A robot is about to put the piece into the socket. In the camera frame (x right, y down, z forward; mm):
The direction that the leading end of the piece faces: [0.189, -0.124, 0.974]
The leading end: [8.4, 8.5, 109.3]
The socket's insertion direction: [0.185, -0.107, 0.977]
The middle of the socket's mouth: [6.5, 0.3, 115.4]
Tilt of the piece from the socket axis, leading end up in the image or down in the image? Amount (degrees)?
Up, 1°

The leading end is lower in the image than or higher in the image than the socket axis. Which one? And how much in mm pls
Lower, 7.4 mm

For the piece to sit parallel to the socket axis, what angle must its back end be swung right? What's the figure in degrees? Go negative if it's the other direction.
0

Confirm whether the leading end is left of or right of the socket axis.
Right
